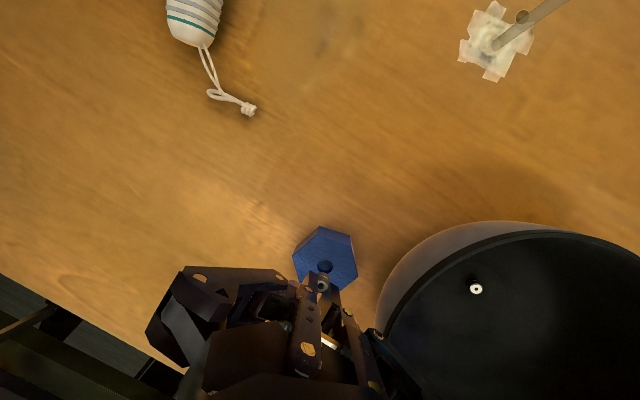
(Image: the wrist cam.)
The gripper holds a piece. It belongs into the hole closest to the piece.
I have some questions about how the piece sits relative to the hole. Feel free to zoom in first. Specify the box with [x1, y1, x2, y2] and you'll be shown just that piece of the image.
[280, 210, 380, 310]
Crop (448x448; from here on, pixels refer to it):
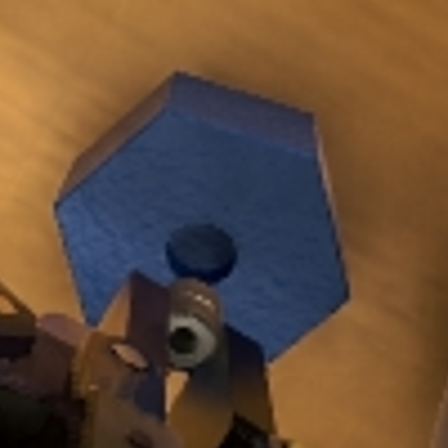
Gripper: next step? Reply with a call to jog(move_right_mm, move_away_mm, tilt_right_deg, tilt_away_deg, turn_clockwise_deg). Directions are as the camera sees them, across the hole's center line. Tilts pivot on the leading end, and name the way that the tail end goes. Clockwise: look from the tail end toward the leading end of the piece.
jog(0.7, 3.3, 1, 0, 0)
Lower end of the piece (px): [189, 307]
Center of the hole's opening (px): [201, 254]
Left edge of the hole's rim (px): [166, 248]
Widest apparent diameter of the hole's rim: 70 px
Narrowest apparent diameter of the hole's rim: 64 px
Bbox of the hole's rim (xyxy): [166, 222, 236, 286]
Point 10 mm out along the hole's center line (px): [197, 281]
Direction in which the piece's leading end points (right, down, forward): [0.10, -0.22, 0.97]
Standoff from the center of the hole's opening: 25 mm
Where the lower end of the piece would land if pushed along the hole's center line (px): [200, 238]
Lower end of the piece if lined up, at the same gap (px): [190, 326]
